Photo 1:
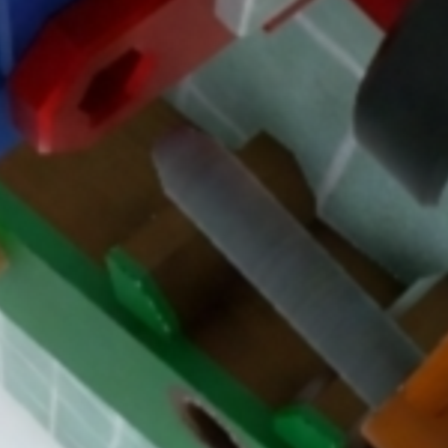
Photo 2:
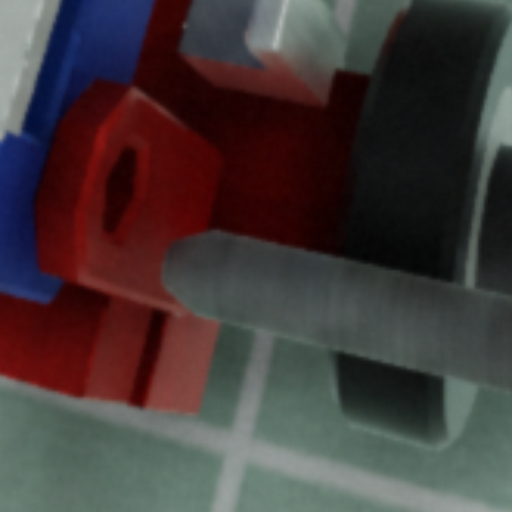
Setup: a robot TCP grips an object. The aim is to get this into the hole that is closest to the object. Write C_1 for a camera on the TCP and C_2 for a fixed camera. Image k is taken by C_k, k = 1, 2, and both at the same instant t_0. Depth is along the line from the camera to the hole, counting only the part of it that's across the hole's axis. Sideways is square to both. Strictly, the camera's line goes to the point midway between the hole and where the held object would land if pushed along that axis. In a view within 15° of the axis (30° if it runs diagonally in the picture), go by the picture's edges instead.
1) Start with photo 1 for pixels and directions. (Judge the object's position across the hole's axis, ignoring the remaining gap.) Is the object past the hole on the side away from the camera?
Yes
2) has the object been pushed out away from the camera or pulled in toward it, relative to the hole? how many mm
pushed out away from the camera, 6.1 mm
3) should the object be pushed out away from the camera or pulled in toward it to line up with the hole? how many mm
pulled in toward the camera, 6.1 mm
